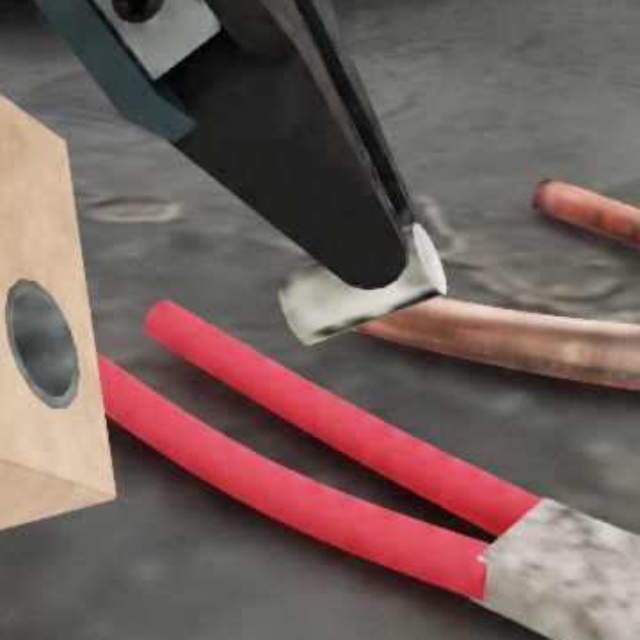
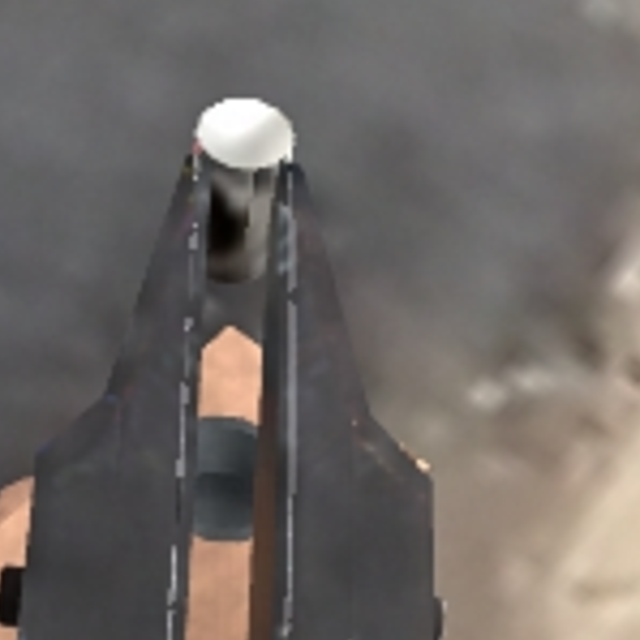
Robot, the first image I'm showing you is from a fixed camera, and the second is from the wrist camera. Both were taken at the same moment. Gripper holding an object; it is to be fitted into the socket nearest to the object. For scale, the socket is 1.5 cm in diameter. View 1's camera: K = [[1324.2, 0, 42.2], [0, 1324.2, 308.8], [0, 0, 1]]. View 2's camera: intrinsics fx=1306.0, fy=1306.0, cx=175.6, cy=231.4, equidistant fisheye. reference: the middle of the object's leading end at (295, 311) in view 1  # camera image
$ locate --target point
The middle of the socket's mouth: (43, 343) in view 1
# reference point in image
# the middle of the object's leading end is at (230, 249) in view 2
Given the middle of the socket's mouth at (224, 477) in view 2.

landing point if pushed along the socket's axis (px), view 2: (209, 428)
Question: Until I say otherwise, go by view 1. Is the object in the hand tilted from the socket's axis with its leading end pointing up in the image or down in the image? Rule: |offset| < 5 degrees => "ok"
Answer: ok
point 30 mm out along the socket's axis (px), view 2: (245, 321)
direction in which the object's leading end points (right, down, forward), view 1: [-0.81, 0.35, 0.47]
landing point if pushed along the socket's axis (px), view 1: (70, 383)
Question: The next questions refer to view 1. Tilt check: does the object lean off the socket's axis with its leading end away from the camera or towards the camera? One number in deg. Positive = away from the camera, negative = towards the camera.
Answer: 1.6
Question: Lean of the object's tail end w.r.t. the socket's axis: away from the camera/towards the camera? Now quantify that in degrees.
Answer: 1.6 degrees towards
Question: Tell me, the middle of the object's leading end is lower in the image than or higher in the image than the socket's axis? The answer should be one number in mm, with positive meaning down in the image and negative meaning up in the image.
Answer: 6.2
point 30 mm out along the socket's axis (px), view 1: (248, 273)
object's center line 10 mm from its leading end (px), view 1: (370, 282)
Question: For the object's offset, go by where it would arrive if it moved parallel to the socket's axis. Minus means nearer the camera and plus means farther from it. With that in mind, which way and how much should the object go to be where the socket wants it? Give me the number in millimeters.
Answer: -3.8 mm
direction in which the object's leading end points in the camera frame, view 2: [-0.05, 0.63, 0.78]
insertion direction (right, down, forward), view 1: [-0.84, 0.30, 0.45]
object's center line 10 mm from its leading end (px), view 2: (238, 186)
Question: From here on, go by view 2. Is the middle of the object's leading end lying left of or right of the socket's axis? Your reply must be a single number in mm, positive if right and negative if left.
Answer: -2.5
